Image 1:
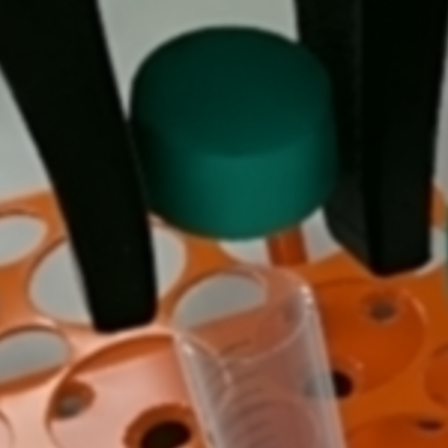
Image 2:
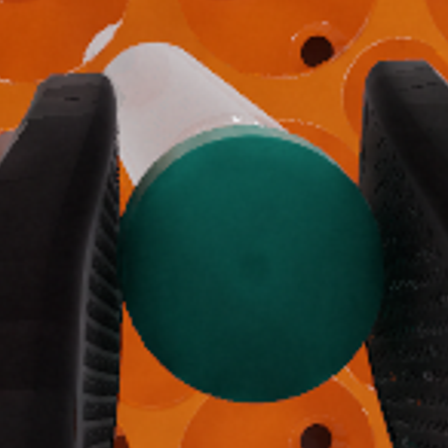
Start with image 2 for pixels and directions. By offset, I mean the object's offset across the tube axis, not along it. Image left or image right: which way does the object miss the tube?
Image left
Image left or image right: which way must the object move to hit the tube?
Image right
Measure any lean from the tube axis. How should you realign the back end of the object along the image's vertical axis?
Tilt it down
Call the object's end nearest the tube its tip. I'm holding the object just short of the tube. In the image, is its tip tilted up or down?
Down
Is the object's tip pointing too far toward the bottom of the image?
Yes
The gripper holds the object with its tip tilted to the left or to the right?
The tip is tilted to the right.
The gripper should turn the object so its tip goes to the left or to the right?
So the tip goes to the left.
